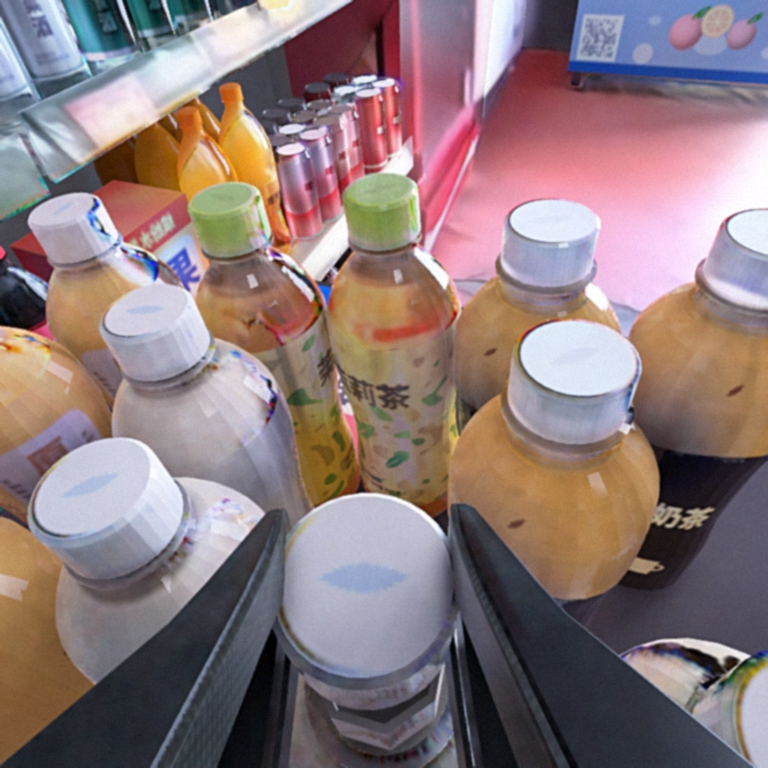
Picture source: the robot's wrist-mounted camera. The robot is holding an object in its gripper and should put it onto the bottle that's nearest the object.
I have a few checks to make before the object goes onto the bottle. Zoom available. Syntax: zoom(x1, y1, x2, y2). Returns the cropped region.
zoom(170, 428, 510, 768)
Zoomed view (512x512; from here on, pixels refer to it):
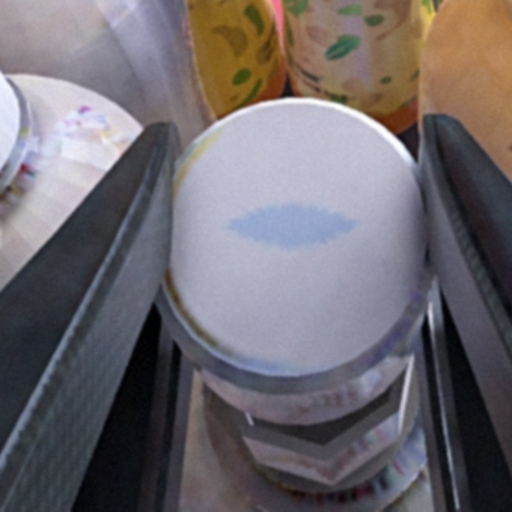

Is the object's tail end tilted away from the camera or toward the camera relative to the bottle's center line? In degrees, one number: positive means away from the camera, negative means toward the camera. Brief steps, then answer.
Bottom at (301, 278)
10 mm back along its center line: (296, 251)
If it were straight, that would be at (294, 244)
The difference has a component of 7.2 px toward the camera
At about 8.78 px/mm, that's 7.2 / 8.78 = 0.8 mm
Its tail end leans asin(0.8 / 10) = 5° that way, so its bottom points away from the camera
Answer: -5

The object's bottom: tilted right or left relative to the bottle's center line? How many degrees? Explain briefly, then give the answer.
Bottom at (301, 278)
10 mm back along its center line: (296, 251)
If it were straight, that would be at (294, 244)
The difference has a component of 0.4 px right
At about 9.01 px/mm, that's 0.4 / 9.01 = 0.0 mm
Its tail end leans asin(0.0 / 10) = 0° that way
Answer: 0°

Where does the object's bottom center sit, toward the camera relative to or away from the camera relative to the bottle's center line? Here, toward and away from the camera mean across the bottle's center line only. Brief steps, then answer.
Bottom at (301, 278), bottle at (313, 337)
Gap along the axis ≈ 5.9 mm
Pushed straight on, it lands at (305, 295)
Its miss has a component of 42.6 px away from the camera
Scale that way ≈ 8.37 px/mm
Offset = 42.6 / 8.37 = 5.1 mm
Answer: away

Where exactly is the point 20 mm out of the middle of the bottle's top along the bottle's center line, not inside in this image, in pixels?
(299, 275)

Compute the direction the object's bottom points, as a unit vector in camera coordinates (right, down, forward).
[0.04, 0.63, 0.78]

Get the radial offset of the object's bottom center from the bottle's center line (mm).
5.1
